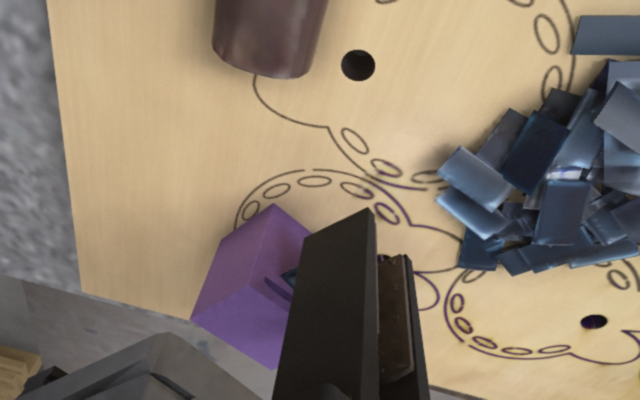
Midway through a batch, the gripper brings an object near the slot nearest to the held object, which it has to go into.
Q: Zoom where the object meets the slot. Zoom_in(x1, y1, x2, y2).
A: zoom_in(230, 240, 330, 340)
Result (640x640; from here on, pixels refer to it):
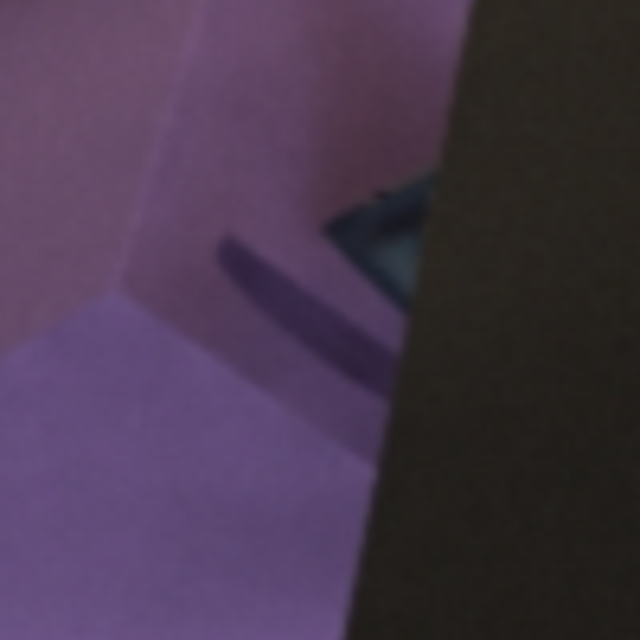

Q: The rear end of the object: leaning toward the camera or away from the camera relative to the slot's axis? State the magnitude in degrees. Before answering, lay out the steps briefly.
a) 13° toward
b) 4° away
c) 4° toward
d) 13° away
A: If it were straight, the object would be seen about 49° from end-on
It's seen about 62° from end-on
Its rear end leans 62 - 49 = 13° away from the camera, so its leading end points toward the camera
So: d

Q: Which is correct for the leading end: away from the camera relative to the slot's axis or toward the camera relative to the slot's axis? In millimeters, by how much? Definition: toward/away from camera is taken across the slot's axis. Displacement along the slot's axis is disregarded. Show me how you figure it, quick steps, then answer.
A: Leading end at (409, 311), slot at (336, 341)
Gap along the axis ≈ 1.2 mm
Pushed straight in, it lands at (395, 319)
Its miss has a component of 62.1 px away from the camera
Scale that way ≈ 12.01 px/mm
Offset = 62.1 / 12.01 = 5.2 mm
So: 5.2 mm away
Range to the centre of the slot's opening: 18.5 cm
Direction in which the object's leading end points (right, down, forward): [-0.80, 0.48, 0.35]
